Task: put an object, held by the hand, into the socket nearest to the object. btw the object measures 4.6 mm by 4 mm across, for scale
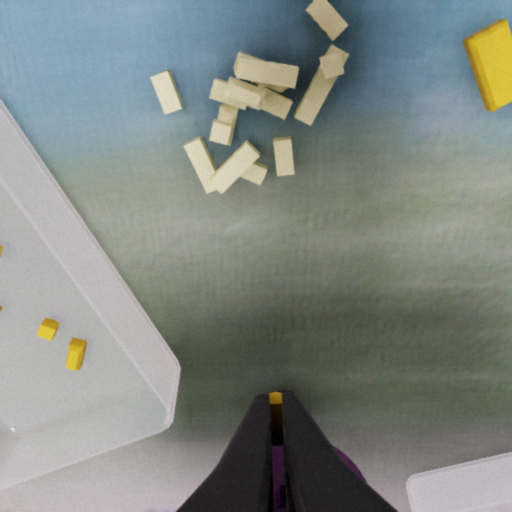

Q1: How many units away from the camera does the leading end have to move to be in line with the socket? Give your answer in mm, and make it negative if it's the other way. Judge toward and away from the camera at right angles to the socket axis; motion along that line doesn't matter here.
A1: -5
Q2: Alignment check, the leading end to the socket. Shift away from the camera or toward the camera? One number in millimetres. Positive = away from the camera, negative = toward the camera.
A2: -5
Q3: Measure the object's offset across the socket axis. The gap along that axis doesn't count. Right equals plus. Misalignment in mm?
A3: -2 mm
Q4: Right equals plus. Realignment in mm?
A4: 2 mm
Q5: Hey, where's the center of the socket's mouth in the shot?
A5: [287, 496]
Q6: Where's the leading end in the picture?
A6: [277, 437]
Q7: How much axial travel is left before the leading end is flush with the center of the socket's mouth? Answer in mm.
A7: 13 mm
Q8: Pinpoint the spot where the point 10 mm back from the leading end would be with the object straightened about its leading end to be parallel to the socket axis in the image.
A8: [275, 404]
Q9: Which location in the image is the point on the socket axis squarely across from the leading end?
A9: [286, 455]
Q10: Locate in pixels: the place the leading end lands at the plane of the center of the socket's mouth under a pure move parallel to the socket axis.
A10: [278, 477]
